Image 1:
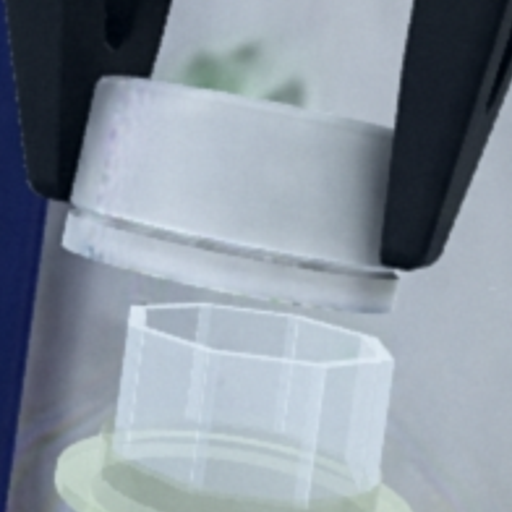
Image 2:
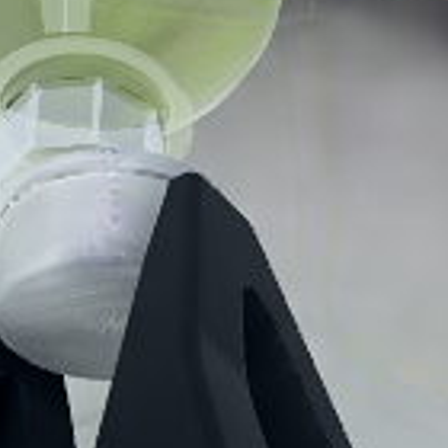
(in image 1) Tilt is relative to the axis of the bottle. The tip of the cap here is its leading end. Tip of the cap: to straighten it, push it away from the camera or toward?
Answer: Away

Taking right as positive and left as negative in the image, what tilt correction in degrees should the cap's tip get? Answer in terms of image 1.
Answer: 3°

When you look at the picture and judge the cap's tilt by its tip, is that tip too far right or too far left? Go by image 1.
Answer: The tip is too far left.

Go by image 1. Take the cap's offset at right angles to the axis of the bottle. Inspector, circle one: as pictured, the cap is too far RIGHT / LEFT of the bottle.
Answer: Left

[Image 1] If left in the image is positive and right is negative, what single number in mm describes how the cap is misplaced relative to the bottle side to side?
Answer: +3.3 mm

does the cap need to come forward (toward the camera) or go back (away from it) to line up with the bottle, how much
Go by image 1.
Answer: forward, 4.1 mm
